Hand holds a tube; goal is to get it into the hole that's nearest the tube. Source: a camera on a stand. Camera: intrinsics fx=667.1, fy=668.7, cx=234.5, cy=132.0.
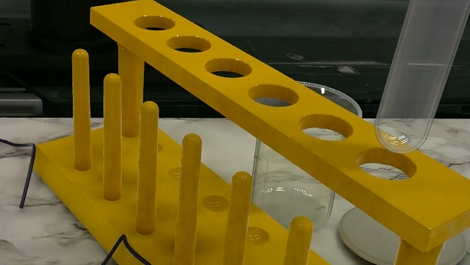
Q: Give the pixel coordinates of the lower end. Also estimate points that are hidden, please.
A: (394, 149)
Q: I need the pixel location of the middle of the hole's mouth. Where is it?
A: (386, 163)
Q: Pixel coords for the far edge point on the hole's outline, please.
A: (389, 149)
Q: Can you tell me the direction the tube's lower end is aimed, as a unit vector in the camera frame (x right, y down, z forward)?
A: [-0.16, 0.87, 0.47]
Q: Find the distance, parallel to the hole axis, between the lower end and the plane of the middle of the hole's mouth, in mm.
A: 4.7 mm
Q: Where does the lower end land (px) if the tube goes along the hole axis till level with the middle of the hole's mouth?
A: (391, 160)
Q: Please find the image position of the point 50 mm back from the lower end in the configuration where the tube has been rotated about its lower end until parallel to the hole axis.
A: (425, 21)
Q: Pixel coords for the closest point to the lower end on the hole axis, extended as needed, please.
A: (388, 152)
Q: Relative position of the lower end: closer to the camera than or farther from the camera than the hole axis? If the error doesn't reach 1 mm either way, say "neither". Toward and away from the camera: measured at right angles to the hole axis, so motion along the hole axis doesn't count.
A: Farther
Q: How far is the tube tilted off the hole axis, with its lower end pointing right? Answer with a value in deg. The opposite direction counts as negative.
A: -3.5
